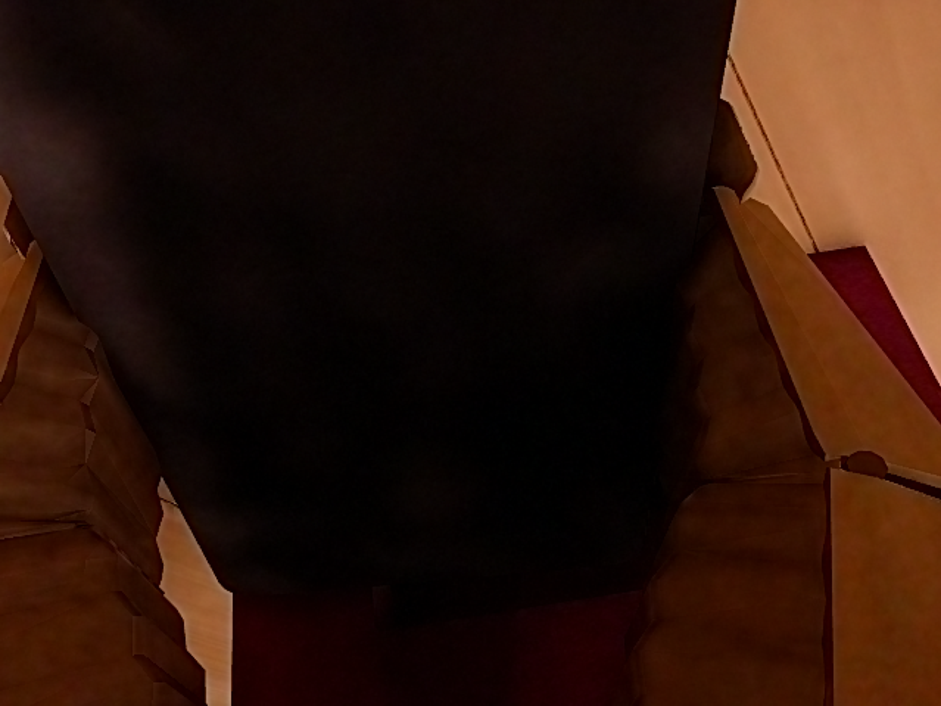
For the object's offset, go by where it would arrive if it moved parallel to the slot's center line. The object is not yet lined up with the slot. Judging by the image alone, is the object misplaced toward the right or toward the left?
Toward the left

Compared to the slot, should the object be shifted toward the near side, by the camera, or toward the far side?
Toward the far side, 6 mm.

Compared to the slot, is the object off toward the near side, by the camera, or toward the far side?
Toward the near side, 6 mm.

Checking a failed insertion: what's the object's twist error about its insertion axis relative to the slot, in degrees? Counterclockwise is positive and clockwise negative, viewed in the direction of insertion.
-4°

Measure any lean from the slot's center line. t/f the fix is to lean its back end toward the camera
true
